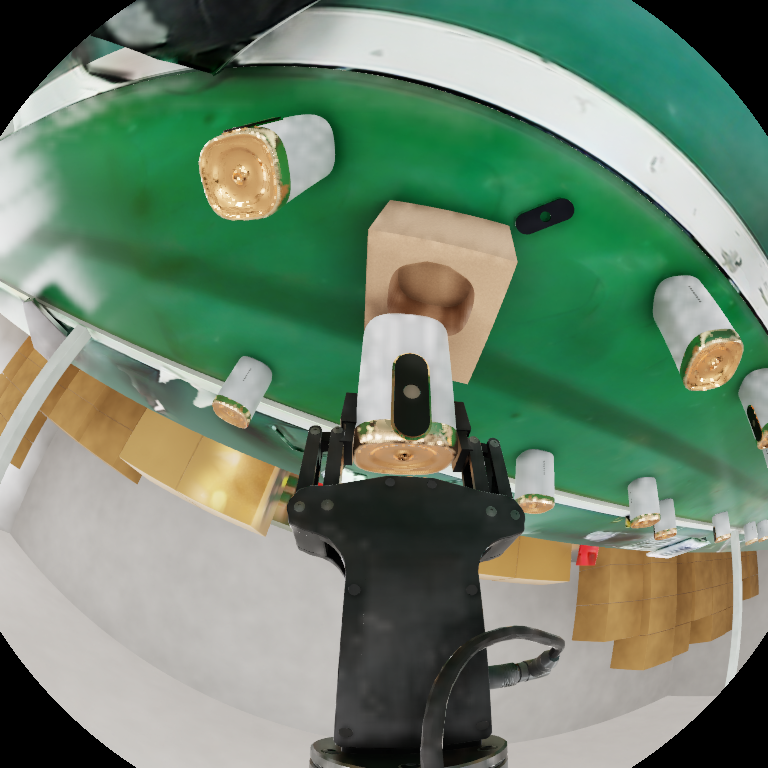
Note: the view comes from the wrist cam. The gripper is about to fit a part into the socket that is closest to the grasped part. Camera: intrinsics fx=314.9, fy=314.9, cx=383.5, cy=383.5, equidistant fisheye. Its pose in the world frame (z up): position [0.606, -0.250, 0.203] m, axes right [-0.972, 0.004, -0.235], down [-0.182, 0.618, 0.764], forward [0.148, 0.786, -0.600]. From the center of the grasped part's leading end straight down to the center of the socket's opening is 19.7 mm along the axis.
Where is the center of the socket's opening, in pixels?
[429, 302]
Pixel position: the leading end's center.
[404, 341]
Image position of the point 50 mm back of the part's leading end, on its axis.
[404, 416]
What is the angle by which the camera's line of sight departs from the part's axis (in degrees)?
50 deg
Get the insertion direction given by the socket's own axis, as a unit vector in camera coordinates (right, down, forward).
[0.23, -0.76, 0.60]
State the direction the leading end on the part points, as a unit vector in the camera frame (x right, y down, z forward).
[0.04, -0.84, 0.54]
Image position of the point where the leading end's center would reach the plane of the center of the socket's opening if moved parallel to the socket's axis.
[410, 320]
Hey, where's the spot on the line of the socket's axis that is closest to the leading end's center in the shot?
[424, 323]
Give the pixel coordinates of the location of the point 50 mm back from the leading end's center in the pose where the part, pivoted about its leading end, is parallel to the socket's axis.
[384, 409]
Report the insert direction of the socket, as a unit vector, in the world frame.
[0.00, 0.00, -1.00]
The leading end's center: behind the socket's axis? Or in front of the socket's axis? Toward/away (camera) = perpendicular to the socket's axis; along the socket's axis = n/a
behind
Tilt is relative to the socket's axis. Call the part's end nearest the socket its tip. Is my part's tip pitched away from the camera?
No.
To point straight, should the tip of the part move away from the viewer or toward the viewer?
away
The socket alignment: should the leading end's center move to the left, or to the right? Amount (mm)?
right, 9 mm
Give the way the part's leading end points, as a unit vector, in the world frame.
[0.20, -0.10, -0.98]
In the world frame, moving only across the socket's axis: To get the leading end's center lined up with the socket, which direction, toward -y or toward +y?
-y
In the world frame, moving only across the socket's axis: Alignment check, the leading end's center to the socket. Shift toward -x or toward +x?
-x
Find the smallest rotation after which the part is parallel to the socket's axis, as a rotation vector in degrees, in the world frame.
[6, 11, 0]
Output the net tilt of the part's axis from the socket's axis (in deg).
13 deg
